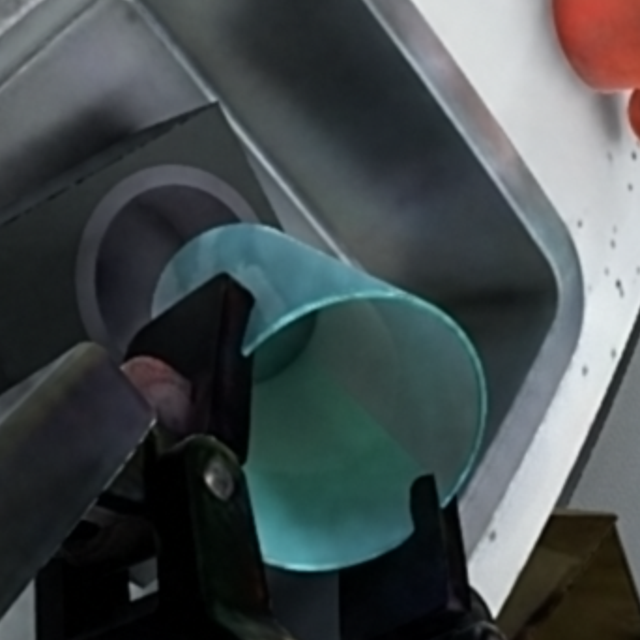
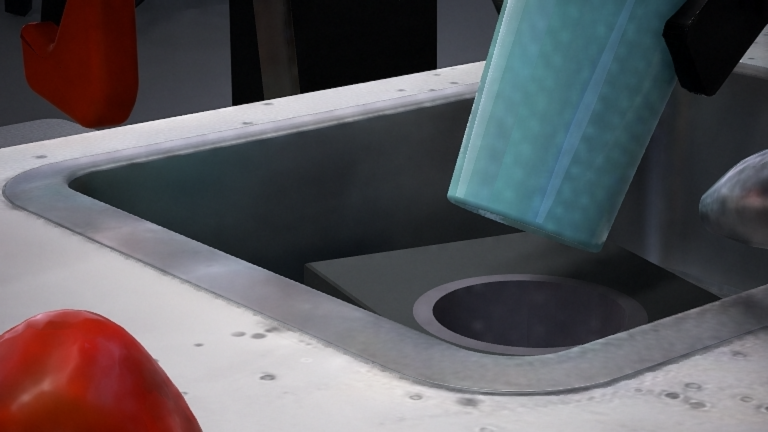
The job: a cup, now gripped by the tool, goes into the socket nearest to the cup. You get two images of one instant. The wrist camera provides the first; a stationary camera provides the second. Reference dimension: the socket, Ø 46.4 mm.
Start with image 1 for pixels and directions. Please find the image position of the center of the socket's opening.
[182, 281]

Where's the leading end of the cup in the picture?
[237, 307]

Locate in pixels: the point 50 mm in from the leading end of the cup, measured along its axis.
[318, 399]

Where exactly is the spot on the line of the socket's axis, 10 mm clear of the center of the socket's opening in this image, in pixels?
[205, 279]

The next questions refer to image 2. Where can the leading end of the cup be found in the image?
[522, 227]

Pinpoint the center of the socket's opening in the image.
[529, 312]

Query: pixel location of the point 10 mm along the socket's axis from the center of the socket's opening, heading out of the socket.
[531, 271]

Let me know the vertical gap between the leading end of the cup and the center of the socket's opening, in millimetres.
18.8 mm

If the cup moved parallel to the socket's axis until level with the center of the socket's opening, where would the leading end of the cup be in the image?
[520, 302]

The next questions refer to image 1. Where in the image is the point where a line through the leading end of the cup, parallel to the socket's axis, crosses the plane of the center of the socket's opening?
[192, 309]

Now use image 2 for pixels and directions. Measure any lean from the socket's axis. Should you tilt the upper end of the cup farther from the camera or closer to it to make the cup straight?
closer

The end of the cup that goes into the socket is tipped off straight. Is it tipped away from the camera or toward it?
toward

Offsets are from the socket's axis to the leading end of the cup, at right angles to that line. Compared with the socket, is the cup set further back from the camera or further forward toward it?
Further back

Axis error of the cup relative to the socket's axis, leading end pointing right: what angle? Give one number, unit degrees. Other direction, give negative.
-18

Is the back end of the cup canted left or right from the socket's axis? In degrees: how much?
Right, 18 deg

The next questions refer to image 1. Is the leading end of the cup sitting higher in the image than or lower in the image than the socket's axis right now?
Lower

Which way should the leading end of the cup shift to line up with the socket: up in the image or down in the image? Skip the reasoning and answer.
Up
